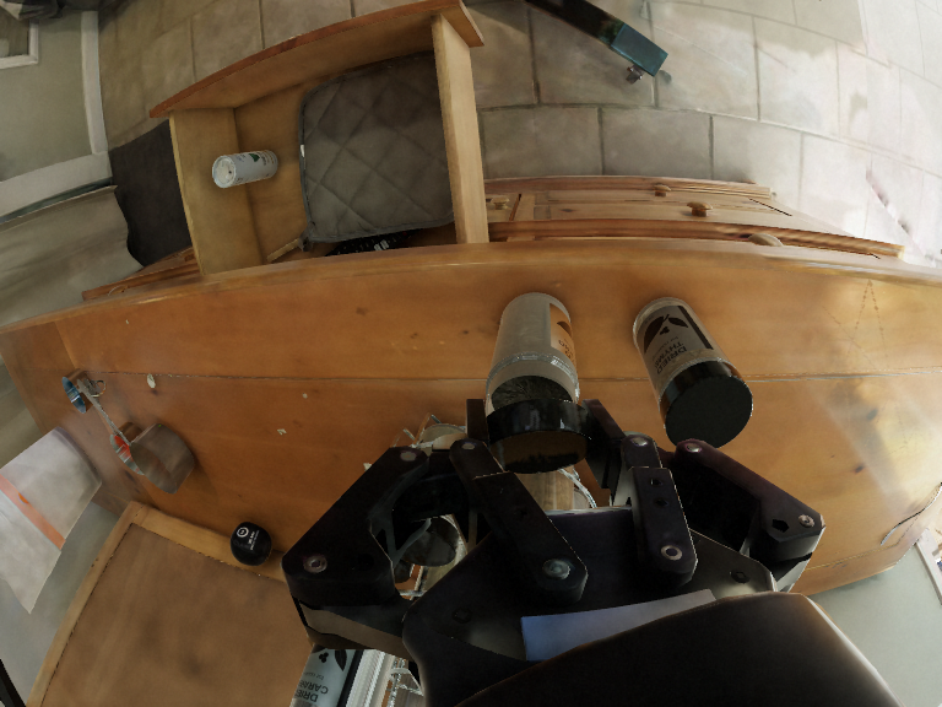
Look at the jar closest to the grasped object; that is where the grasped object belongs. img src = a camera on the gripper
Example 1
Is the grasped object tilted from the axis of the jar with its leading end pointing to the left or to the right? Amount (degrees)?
Left, 8°

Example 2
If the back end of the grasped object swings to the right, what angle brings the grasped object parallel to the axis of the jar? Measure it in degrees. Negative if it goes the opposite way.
-8

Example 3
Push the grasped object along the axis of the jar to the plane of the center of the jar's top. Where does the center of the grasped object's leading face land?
(536, 407)

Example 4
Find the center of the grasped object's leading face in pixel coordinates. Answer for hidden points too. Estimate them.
(535, 426)

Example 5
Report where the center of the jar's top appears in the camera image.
(531, 411)

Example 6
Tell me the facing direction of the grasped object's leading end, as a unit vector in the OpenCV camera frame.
[0.00, -0.80, 0.61]

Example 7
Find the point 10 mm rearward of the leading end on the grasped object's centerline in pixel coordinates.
(537, 448)

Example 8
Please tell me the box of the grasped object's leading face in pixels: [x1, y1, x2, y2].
[481, 398, 589, 448]

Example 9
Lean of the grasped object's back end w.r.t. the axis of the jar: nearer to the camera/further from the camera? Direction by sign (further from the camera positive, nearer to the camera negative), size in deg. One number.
+23

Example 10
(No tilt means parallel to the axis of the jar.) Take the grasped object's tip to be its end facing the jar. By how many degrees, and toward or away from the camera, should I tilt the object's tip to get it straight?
23 degrees, away from the camera.

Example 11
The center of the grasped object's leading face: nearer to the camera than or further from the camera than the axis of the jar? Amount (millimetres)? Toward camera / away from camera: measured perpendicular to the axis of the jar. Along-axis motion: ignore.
Nearer, 2.6 mm

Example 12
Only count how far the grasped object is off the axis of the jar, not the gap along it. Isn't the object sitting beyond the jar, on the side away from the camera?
No

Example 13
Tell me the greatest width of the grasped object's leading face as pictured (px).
109 px

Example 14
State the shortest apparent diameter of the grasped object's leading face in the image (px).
49 px

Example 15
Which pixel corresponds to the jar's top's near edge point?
(532, 372)

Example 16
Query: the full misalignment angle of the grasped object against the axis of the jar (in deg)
24°
